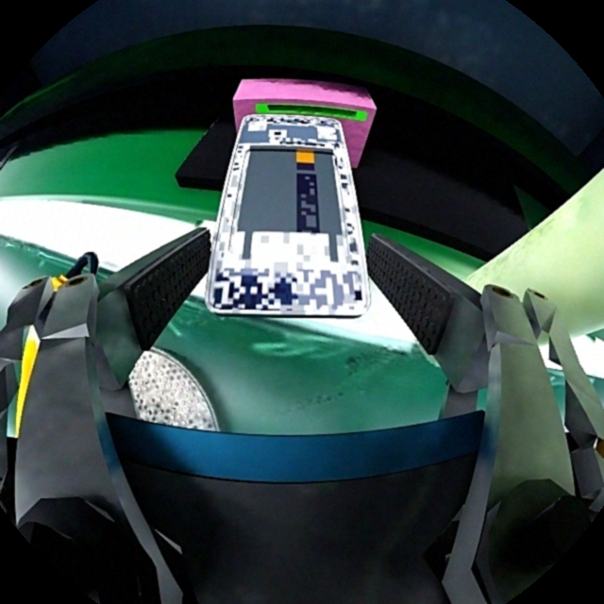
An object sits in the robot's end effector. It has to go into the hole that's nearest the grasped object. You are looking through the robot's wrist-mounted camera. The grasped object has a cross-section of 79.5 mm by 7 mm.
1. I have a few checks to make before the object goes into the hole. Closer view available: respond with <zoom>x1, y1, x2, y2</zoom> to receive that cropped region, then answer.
<zoom>120, 0, 440, 320</zoom>
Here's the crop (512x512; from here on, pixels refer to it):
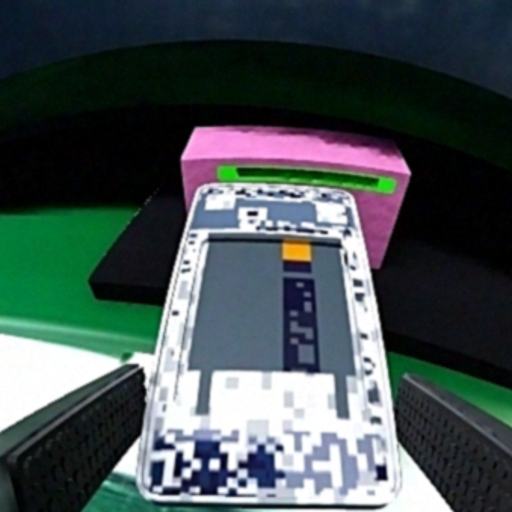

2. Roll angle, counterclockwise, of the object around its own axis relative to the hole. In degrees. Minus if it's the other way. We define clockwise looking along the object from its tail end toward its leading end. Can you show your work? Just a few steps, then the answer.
Across its leading end, its midline runs from x=205, y=188 to x=344, y=195
Matched to the hole, that would run from x=205, y=189 to x=344, y=194
So it's rolled about 1° clockwise
=> -1

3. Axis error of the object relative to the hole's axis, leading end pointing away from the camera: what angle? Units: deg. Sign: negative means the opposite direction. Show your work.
If it were straight, the object would be seen about 30° from end-on
It's seen about 30° from end-on
Its tail end leans 30 - 30 = 0°
=> 0

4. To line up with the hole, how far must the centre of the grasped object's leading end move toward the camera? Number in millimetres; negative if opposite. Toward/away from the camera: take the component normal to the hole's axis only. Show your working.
Leading end at x=275, y=189, hole at x=308, y=175
Gap along the axis ≈ 22.9 mm
Pushed straight in, it lands at x=276, y=170
Its miss has a component of 6.1 px toward the camera
Scale that way ≈ 1.45 px/mm
Offset = 6.1 / 1.45 = 4.2 mm
=> -4.2

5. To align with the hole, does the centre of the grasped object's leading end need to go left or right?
right
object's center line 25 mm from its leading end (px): x=274, y=213
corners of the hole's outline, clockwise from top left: x=236, y=167, x=379, y=178, x=376, y=189, x=236, y=179
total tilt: 0 degrees
